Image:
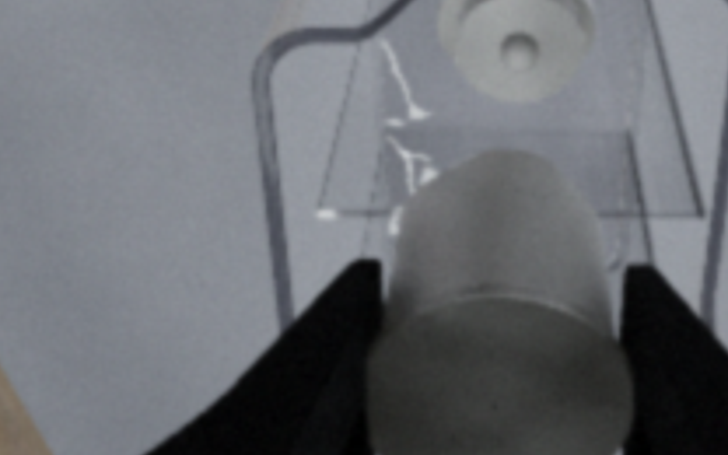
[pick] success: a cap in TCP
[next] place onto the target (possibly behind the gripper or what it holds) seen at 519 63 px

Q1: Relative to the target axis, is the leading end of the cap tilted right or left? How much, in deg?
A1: 0°
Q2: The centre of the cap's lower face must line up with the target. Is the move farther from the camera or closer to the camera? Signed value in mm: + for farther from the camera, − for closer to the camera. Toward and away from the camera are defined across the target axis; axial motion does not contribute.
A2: -3.2
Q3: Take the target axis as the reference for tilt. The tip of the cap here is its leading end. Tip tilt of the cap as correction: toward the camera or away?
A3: As correction, the tip should be tilted 4° toward the camera.
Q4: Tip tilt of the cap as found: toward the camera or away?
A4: As found, the tip is tilted 4° away from the camera.
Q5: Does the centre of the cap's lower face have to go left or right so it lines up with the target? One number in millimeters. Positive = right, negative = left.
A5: 2.5
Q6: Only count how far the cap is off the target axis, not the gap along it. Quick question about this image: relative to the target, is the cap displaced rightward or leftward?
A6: It's displaced leftward.
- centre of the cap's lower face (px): (500, 236)
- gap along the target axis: 33.1 mm
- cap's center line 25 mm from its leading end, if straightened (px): (498, 410)
